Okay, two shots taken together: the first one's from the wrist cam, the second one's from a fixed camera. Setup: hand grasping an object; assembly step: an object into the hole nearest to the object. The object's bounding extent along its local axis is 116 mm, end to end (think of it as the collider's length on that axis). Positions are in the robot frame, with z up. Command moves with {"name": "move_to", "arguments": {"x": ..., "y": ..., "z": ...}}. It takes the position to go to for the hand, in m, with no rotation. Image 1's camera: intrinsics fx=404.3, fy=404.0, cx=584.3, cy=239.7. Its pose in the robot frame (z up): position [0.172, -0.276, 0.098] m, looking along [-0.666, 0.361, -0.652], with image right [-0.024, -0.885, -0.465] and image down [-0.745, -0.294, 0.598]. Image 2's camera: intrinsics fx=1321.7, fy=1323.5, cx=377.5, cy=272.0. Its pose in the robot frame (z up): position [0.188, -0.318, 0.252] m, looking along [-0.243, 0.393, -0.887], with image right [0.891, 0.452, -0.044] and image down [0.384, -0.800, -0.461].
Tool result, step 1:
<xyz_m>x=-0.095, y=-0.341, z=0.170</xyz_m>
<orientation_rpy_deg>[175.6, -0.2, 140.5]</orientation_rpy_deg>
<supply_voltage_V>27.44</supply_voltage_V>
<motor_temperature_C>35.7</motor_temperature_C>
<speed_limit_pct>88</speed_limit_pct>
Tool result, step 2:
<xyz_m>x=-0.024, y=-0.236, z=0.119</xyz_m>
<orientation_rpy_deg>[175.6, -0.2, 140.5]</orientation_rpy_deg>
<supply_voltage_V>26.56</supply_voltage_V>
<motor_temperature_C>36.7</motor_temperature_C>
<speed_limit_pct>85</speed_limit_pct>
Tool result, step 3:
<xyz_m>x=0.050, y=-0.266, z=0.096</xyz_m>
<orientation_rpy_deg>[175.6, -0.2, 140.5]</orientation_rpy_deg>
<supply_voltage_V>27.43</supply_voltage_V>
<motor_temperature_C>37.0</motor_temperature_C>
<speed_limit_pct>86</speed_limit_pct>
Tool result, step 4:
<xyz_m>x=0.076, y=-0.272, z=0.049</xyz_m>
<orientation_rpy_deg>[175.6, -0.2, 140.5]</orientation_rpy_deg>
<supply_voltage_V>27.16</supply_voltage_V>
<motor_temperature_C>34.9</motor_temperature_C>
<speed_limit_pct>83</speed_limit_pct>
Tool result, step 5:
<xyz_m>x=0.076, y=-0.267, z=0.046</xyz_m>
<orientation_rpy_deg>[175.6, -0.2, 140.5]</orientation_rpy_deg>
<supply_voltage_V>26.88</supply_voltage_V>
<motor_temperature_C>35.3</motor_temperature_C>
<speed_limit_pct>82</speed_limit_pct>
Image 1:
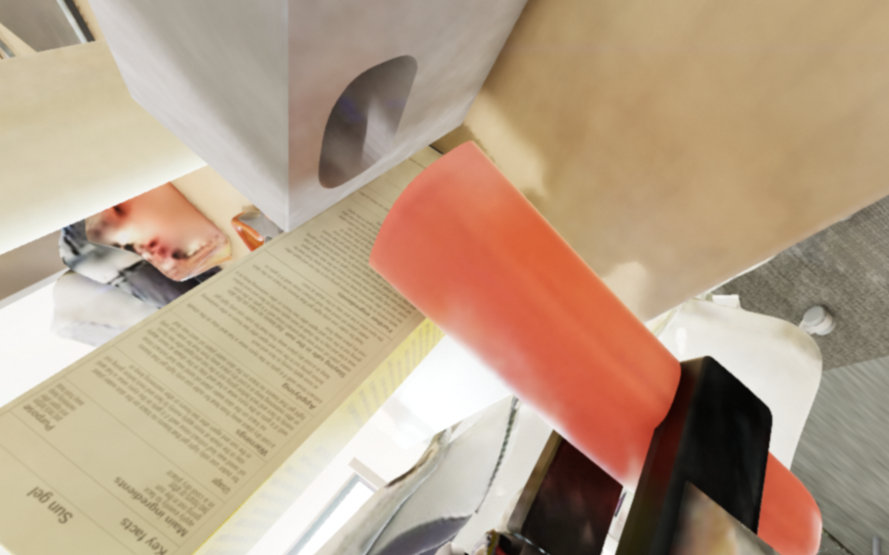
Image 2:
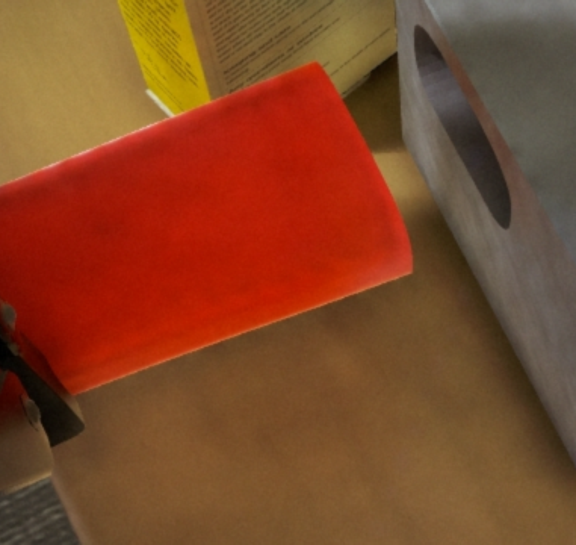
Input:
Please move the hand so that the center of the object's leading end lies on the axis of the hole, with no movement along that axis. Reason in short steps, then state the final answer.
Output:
Now at x=0.076, y=-0.267, z=0.046
Move by x=-0.004, y=0.004, z=-0.009
x: 0.076 - 0.004 = 0.072
y: -0.267 + 0.004 = -0.263
z: 0.046 - 0.009 = 0.037
Final answer: {"name": "move_to", "arguments": {"x": 0.072, "y": -0.263, "z": 0.037}}
